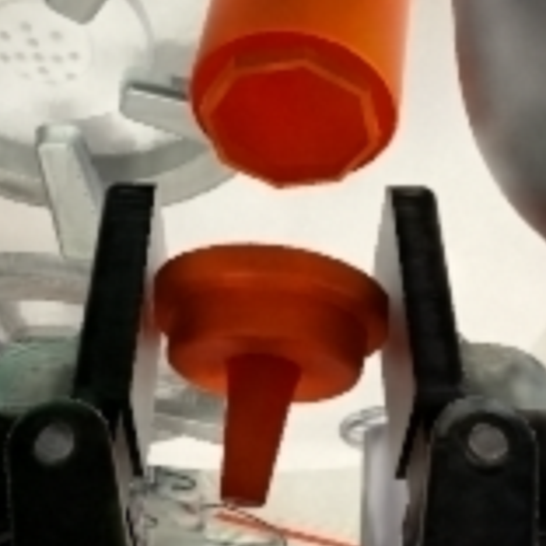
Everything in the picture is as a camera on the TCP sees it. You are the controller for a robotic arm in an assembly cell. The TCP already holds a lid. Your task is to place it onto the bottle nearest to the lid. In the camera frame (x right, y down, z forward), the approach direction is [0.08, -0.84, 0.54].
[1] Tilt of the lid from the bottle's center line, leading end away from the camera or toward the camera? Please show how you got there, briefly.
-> Leading end at [271, 297]
30 mm back along its center line: [255, 497]
If it were straight, that would be at [252, 486]
The difference has a component of 14.1 px away from the camera
At about 3.01 px/mm, that's 14.1 / 3.01 = 4.7 mm
Its back end leans asin(4.7 / 30) = 9° that way, so its leading end points toward the camera
Answer: Toward
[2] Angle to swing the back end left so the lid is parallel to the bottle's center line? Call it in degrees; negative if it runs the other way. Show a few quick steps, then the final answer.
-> Leading end at [271, 297]
30 mm back along its center line: [255, 497]
If it were straight, that would be at [252, 486]
The difference has a component of 4.5 px right
At about 7.59 px/mm, that's 4.5 / 7.59 = 0.6 mm
Its back end leans asin(0.6 / 30) = 1° that way, so its leading end points left
Answer: 1
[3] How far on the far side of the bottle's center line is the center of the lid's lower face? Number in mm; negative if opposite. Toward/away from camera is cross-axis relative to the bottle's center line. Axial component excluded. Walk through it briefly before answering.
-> Leading end at [271, 297], bottle at [289, 130]
Gap along the axis ≈ 31.5 mm
Pushed straight on, it lands at [287, 141]
Its miss has a component of 11.7 px away from the camera
Scale that way ≈ 4.38 px/mm
Offset = 11.7 / 4.38 = 2.7 mm
Answer: 2.7
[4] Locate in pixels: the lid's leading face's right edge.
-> [390, 307]
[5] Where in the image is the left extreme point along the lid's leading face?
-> [152, 286]
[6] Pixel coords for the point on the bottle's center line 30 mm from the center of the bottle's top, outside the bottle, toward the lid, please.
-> [273, 278]
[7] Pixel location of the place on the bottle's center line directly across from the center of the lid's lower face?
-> [273, 286]
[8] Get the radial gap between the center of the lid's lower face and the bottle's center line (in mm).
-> 2.7 mm
